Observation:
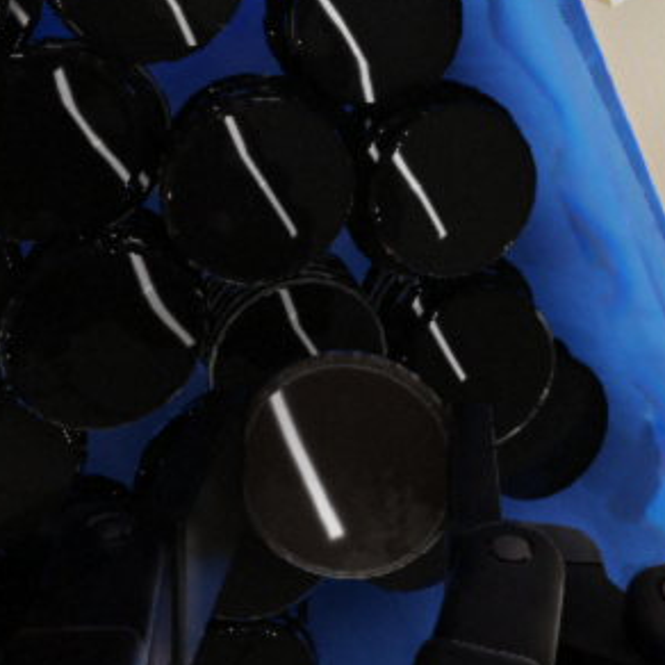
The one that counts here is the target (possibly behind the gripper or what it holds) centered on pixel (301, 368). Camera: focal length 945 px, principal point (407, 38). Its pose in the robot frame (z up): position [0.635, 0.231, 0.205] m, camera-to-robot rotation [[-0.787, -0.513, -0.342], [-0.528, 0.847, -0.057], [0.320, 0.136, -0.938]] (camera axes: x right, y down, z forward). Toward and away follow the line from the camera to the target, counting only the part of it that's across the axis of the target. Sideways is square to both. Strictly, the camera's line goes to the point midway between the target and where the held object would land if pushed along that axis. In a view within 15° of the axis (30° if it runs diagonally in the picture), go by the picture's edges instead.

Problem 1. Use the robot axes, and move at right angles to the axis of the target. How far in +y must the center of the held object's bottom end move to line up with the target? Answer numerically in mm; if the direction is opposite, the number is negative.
1.4
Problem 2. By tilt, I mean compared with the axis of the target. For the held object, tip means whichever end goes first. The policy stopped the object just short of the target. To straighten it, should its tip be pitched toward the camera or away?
Its tip should be pitched toward the camera.
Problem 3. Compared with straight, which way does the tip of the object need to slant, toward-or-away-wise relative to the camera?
Toward the camera
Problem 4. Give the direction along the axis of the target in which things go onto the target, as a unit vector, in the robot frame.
[0.00, 0.00, -1.00]
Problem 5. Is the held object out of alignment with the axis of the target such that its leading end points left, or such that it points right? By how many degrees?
Right, 18.2°
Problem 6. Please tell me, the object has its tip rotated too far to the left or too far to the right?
Too far to the right.
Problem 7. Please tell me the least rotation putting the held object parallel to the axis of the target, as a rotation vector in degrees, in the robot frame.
[8, -21, 0]
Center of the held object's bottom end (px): (348, 459)
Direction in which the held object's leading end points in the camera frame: [0.06, -0.05, 1.00]
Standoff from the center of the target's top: 35.2 mm
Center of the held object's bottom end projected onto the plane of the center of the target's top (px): (301, 360)
